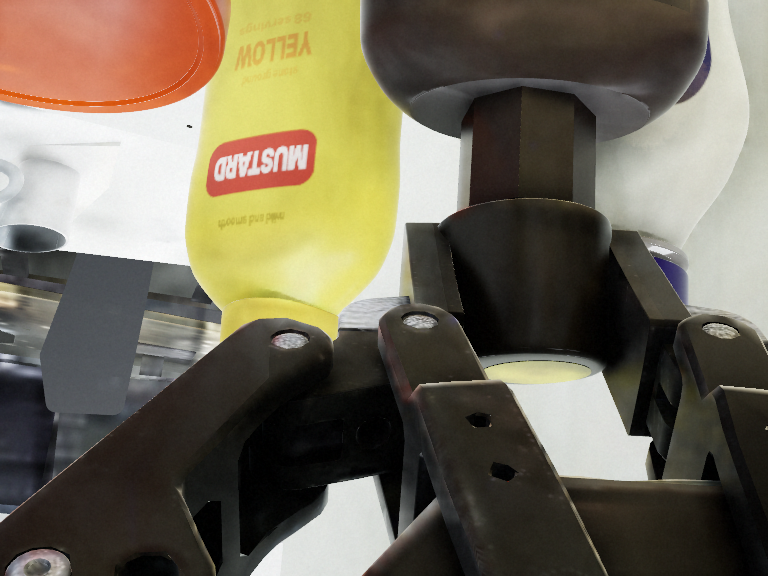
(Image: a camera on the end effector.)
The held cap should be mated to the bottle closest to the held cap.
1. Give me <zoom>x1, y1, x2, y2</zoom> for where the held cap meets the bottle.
<zoom>330, 60, 700, 430</zoom>
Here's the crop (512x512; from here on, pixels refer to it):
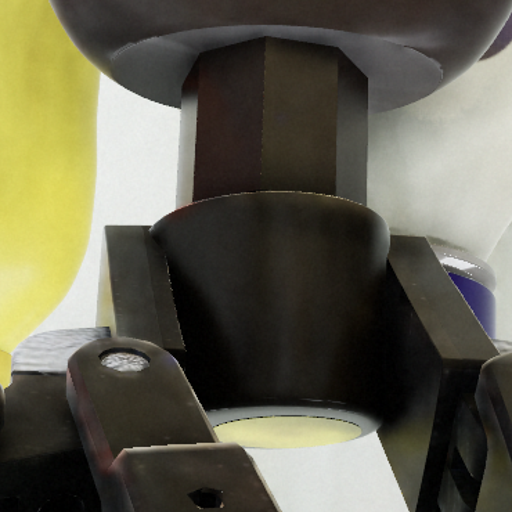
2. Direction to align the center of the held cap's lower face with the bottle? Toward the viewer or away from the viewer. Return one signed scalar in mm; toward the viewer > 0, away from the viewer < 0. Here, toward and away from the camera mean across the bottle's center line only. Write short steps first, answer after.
Leading end at x=266, y=236, bottle at x=269, y=225
Gap along the axis ≈ 4.0 mm
Pushed straight on, it lands at x=267, y=208
Its miss has a component of 17.1 px toward the viewer
Scale that way ≈ 2.65 px/mm
Offset = 17.1 / 2.65 = 6.5 mm
Final answer: -6.5
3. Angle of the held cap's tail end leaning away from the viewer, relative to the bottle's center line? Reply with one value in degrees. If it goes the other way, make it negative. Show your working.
Leading end at x=266, y=236
20 mm back along its center line: x=270, y=382
If it were straight, that would be at x=261, y=382
The difference has a component of 0.2 px toward the viewer
At about 1.86 px/mm, that's 0.2 / 1.86 = 0.1 mm
Its tail end leans asin(0.1 / 20) = 0° that way
Final answer: 0
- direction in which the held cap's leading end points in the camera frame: [0.02, -0.96, 0.30]
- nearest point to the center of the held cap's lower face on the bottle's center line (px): x=268, y=253
